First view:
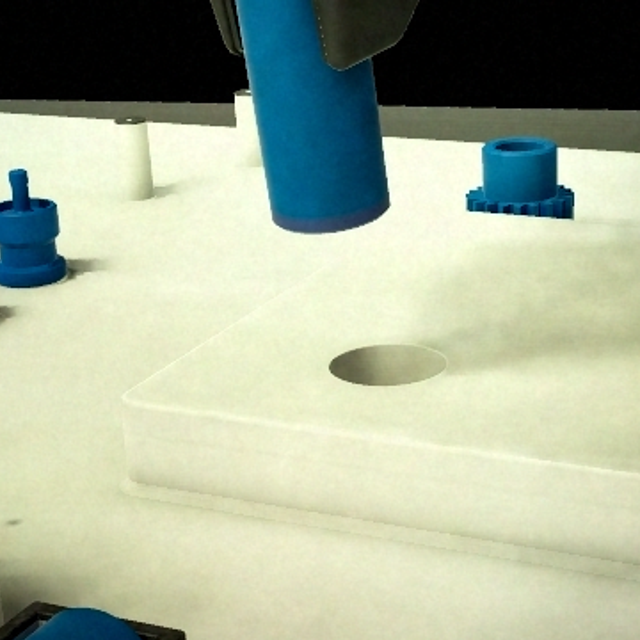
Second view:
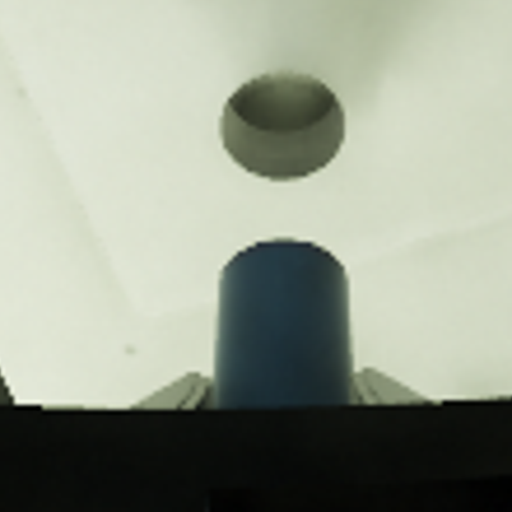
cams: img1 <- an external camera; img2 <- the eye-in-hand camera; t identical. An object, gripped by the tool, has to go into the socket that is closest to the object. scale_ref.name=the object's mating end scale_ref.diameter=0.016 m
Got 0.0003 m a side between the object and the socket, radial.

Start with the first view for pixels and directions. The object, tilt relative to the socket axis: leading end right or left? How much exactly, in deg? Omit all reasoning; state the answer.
right, 5°
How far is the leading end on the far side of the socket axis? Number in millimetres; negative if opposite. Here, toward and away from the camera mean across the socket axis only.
-7
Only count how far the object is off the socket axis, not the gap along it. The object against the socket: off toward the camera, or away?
toward the camera
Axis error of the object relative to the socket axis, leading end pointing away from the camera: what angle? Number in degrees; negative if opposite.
4
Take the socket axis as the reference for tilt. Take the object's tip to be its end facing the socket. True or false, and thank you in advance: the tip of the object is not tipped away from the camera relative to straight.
False
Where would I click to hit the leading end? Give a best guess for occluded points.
(331, 213)
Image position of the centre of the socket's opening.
(388, 363)
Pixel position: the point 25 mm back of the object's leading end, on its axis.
(304, 29)
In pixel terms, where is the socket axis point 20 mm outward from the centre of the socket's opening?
(382, 229)
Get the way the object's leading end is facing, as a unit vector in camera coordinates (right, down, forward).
[0.11, 0.90, 0.42]
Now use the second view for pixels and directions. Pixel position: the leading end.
(283, 284)
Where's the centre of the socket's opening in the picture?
(283, 127)
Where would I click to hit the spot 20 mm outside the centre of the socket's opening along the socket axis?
(283, 203)
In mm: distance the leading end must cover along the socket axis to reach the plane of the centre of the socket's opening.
24 mm
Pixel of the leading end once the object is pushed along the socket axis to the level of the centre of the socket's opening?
(282, 186)
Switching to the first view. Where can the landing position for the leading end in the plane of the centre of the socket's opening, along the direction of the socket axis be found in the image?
(341, 382)
